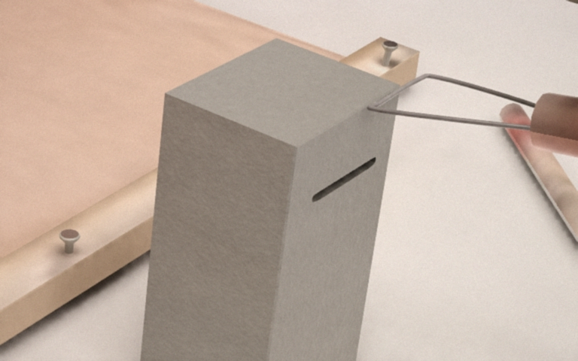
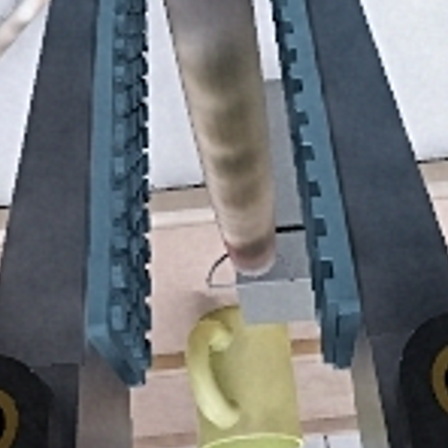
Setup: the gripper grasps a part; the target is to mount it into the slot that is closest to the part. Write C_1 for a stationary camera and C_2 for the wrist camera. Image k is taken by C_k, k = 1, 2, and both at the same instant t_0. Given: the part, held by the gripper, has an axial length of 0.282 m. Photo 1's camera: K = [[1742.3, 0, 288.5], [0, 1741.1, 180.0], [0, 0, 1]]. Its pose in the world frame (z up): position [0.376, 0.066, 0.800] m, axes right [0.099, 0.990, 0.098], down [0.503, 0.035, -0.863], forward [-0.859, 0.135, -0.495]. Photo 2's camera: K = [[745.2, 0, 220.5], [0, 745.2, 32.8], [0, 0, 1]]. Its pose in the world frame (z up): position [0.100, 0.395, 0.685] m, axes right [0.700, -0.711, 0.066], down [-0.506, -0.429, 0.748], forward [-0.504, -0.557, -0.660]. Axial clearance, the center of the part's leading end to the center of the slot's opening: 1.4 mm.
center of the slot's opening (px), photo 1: (344, 179)
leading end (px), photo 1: (393, 91)
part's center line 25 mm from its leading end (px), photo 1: (464, 104)
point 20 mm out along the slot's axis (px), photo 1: (400, 202)
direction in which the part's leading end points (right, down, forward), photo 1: [-0.83, -0.18, 0.53]
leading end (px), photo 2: (252, 283)
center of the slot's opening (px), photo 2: (297, 228)
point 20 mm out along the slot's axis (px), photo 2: (295, 206)
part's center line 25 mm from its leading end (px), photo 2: (249, 270)
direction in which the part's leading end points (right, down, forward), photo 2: [0.08, 0.50, 0.86]
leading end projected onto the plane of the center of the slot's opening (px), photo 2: (252, 285)
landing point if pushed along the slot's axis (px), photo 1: (389, 90)
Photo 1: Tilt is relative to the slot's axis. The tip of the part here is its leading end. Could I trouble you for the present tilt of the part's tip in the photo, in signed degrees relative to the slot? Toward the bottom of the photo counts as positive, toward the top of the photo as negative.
+9°
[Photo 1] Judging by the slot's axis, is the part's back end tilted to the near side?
yes
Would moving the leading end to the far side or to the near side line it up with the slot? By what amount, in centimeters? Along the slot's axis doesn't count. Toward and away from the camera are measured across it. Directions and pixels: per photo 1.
0.65 cm to the near side
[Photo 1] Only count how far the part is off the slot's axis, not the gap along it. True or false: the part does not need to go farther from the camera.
True
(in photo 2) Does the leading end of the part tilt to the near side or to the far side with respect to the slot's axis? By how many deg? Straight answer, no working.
11° to the far side
